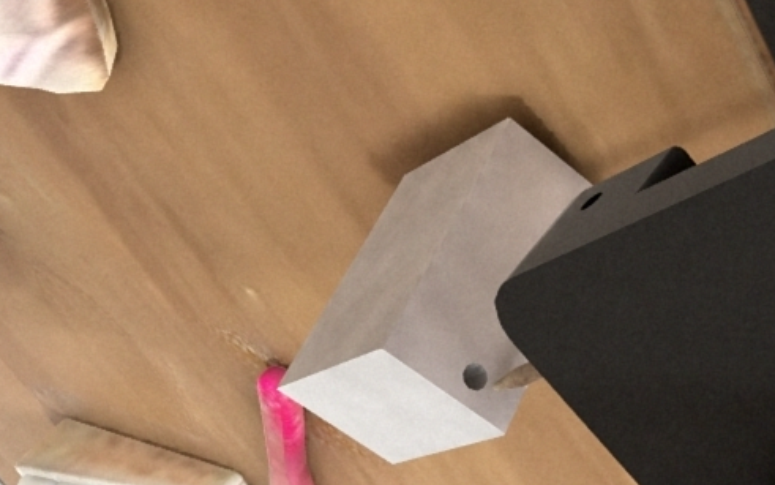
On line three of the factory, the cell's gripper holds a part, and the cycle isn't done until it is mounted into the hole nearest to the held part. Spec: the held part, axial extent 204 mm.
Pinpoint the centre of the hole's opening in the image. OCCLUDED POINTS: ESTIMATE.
(475, 376)
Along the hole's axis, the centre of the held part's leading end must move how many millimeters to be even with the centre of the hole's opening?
0.2 mm
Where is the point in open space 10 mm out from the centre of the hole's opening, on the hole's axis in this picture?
(502, 367)
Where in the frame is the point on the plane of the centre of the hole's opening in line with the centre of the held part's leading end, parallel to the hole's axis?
(495, 387)
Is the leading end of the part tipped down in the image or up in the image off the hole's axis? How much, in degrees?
down, 4°
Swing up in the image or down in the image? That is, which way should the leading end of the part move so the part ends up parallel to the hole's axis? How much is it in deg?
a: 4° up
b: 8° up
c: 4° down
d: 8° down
a
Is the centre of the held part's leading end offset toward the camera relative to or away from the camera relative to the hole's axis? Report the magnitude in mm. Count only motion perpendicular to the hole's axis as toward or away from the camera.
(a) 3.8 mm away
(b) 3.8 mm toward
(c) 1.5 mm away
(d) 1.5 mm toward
a
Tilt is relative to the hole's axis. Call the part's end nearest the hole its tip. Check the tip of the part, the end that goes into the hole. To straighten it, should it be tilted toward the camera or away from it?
Away from it
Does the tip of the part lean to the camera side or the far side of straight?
It leans to the camera side, by 8°.
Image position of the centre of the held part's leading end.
(496, 387)
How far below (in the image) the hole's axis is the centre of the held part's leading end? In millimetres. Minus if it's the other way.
3.1
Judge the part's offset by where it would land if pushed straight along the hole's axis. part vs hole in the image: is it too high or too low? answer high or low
low
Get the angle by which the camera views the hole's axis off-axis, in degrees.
33°
